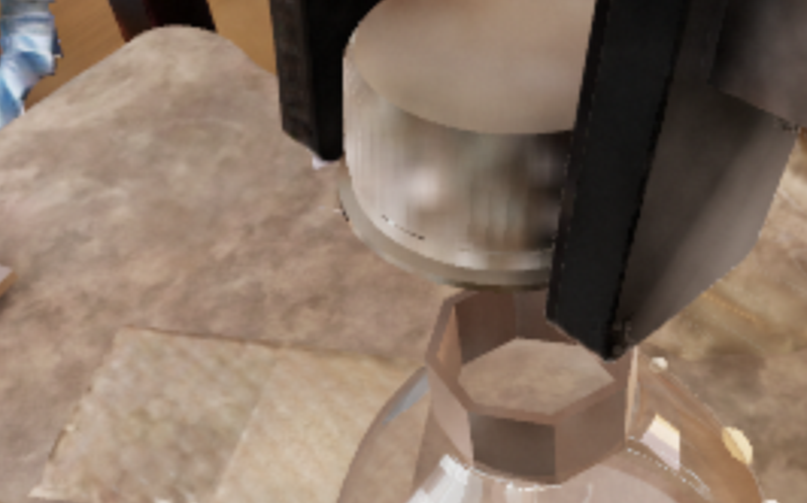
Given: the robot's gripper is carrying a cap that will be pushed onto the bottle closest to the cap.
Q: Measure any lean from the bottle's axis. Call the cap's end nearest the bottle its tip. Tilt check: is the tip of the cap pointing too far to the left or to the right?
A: left

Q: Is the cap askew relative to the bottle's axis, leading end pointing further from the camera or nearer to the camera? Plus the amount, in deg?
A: Nearer, 2°

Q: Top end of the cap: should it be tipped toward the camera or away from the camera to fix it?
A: toward
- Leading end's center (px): (494, 184)
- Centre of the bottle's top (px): (530, 340)
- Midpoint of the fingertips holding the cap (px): (499, 196)
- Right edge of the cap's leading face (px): (657, 185)
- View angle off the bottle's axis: 41°
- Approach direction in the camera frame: [0.20, 0.68, 0.71]
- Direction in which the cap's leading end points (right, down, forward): [0.06, 0.70, 0.71]
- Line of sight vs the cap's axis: 51°
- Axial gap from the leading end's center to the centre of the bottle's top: 25.1 mm
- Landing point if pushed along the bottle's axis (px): (509, 350)
